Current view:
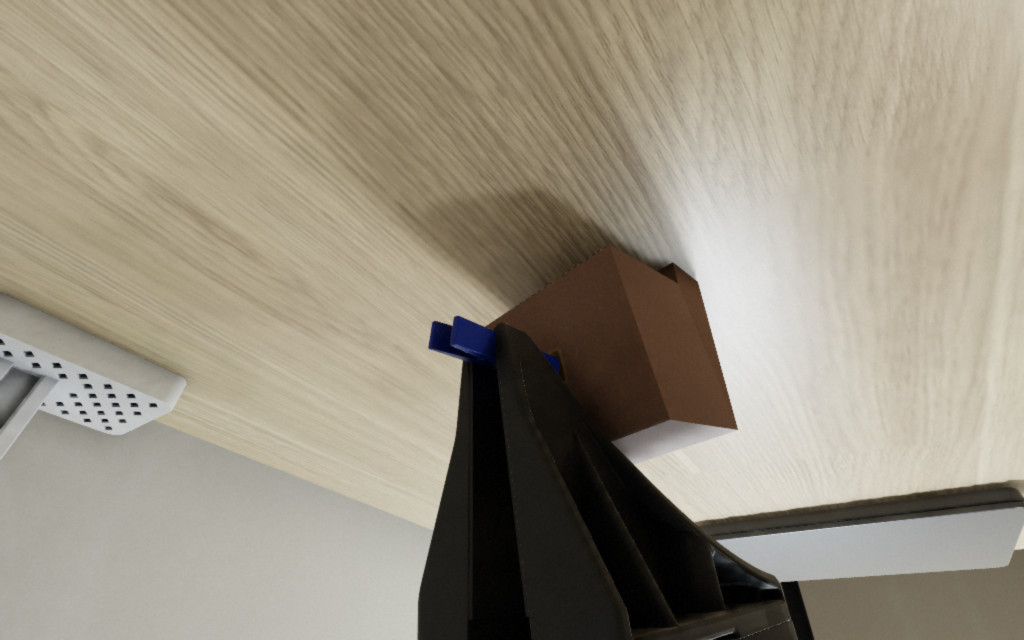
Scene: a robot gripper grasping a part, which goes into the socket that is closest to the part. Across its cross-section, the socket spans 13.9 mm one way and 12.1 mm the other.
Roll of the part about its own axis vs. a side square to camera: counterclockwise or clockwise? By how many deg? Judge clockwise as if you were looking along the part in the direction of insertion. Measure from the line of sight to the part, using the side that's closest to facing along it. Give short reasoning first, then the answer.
Across its leading end, its midline runs from [547, 383] to [549, 360]
Square to the camera, that would run from [544, 383] to [552, 360]
So it's rolled about 20° counterclockwise
=> 20° counterclockwise
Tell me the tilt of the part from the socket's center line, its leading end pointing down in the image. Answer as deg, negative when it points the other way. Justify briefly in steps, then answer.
Leading end at [548, 371]
30 mm back along its center line: [482, 347]
If it were straight, that would be at [478, 356]
The difference has a component of 10.1 px up in the image
At about 3.6 px/mm, that's 10.1 / 3.6 = 2.8 mm
Its back end leans asin(2.8 / 30) = 5° that way, so its leading end points down in the image
=> 5
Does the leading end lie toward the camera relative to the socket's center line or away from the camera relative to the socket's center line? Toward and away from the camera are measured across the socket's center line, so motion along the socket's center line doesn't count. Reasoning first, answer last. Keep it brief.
Leading end at [548, 371], socket at [546, 373]
Gap along the axis ≈ 6.9 mm
Pushed straight in, it lands at [561, 374]
Its miss has a component of 14.8 px toward the camera
Scale that way ≈ 2.27 px/mm
Offset = 14.8 / 2.27 = 6.5 mm
=> Toward
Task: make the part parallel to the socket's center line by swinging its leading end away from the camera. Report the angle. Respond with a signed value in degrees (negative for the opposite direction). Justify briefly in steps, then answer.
If it were straight, the part would be seen about 41° from end-on
It's seen about 40° from end-on
Its back end leans 41 - 40 = 1° toward the camera, so its leading end points away from the camera
=> -1
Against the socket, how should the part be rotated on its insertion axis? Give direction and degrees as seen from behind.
Anticlockwise 18°
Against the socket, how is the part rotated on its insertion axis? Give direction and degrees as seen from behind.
Clockwise 18°
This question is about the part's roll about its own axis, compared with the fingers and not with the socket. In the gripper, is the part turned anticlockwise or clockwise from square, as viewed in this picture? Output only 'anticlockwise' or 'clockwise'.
clockwise
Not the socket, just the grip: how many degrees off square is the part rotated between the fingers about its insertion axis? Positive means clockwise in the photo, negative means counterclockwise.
15°
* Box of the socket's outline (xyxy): [528, 349, 566, 397]
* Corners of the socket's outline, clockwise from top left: [528, 365], [557, 349], [566, 382], [535, 397]
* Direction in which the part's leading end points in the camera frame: [0.66, 0.30, 0.69]
